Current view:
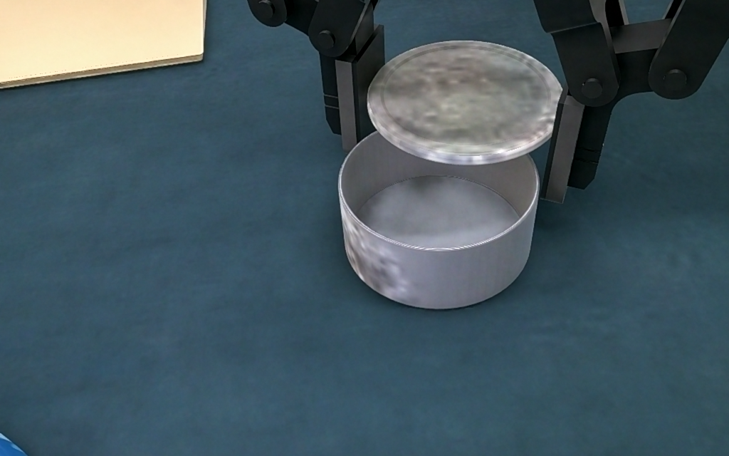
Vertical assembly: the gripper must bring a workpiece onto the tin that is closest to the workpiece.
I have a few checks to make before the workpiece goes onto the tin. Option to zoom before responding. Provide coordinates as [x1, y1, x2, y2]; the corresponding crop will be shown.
[319, 0, 729, 410]
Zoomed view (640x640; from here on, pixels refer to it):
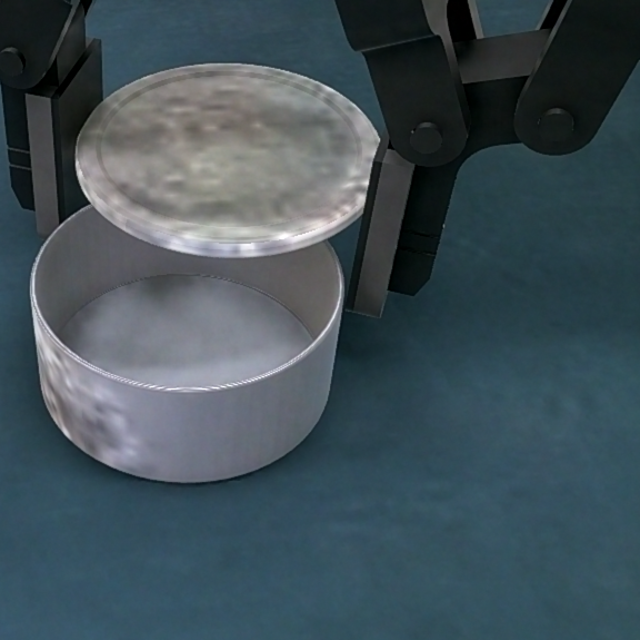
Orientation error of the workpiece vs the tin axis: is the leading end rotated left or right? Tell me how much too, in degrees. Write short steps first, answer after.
Leading end at x=226, y=158
10 mm back along its center line: x=229, y=114
If it were straight, that would be at x=228, y=114
The difference has a component of 0.8 px right
At about 5.41 px/mm, that's 0.8 / 5.41 = 0.1 mm
Its top leans asin(0.1 / 10) = 1° that way, so its leading end points left
=> left, 1°
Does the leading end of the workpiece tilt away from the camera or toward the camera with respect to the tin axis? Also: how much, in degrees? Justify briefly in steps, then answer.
If it were straight, the workpiece would be seen about 54° from end-on
It's seen about 54° from end-on
Its top leans 54 - 54 = 0°
=> 0°
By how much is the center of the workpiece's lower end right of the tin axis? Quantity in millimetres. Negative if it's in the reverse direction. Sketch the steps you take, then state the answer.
Leading end at x=226, y=158, tin at x=185, y=275
Gap along the axis ≈ 8.0 mm
Pushed straight on, it lands at x=225, y=191
Its miss has a component of 37.0 px right
Scale that way ≈ 5.28 px/mm
Offset = 37.0 / 5.28 = 7.0 mm
=> 7.0
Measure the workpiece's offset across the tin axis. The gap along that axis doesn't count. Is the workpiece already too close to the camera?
No
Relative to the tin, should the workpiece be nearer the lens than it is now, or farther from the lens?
Nearer
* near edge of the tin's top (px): x=179, y=391
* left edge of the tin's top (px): x=29, y=271
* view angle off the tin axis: 48°
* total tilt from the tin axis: 1°
